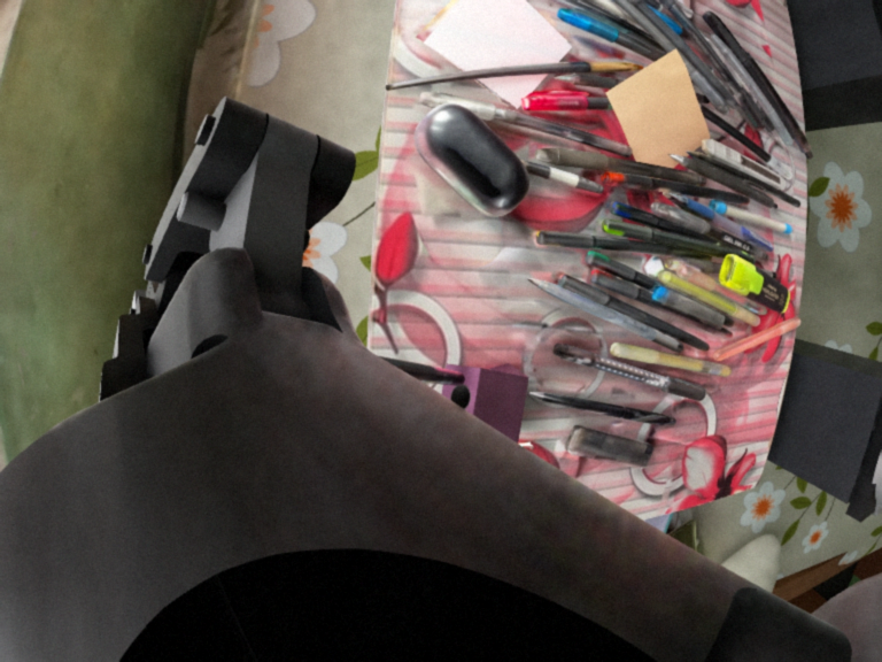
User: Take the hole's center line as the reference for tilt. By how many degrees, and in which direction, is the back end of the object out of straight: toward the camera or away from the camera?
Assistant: 3°, away from the camera
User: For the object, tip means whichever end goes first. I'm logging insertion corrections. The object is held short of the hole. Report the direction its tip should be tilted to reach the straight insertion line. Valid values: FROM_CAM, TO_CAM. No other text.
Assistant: FROM_CAM
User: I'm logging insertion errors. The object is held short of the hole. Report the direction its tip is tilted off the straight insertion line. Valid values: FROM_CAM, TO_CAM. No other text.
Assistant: TO_CAM
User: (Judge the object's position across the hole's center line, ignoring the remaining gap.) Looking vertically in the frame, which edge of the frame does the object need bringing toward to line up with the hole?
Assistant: The bottom edge
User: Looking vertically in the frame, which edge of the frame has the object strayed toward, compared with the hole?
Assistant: The top edge
